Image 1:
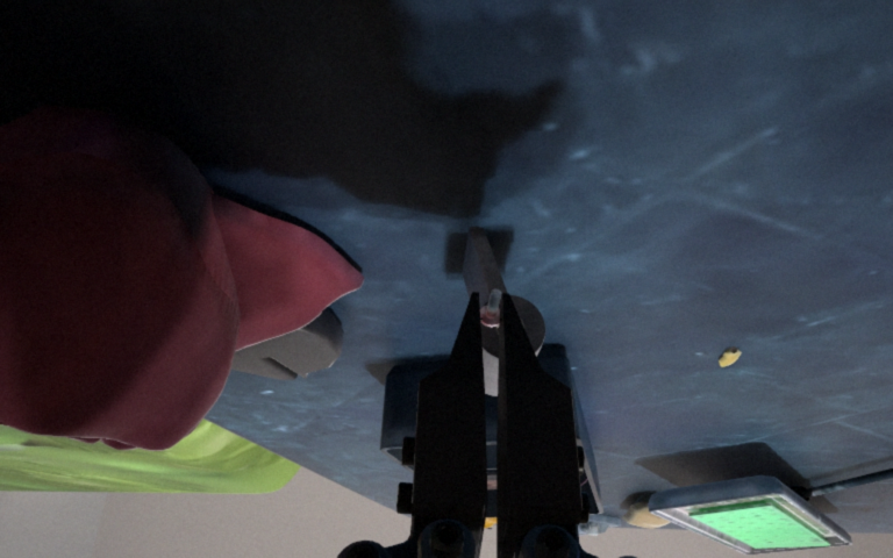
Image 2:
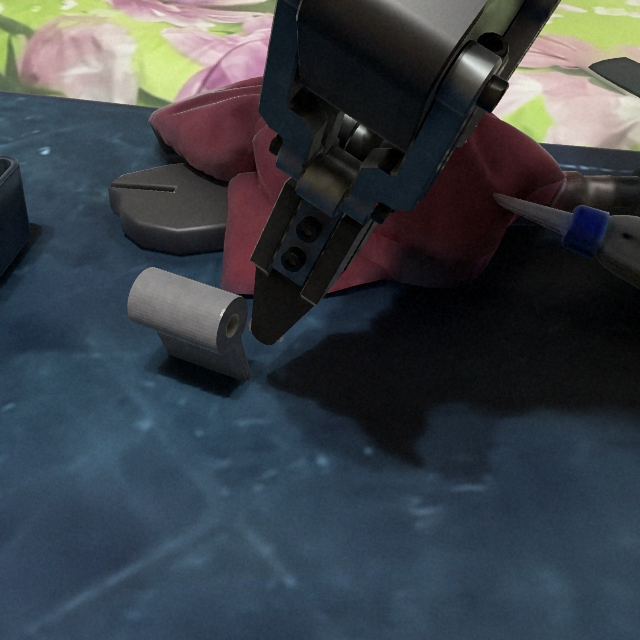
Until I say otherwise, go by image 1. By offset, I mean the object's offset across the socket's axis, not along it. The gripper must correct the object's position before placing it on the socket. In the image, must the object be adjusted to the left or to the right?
To the right

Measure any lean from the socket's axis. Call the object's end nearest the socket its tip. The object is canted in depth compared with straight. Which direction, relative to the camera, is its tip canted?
Toward the camera

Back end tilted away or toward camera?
away

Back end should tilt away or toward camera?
toward
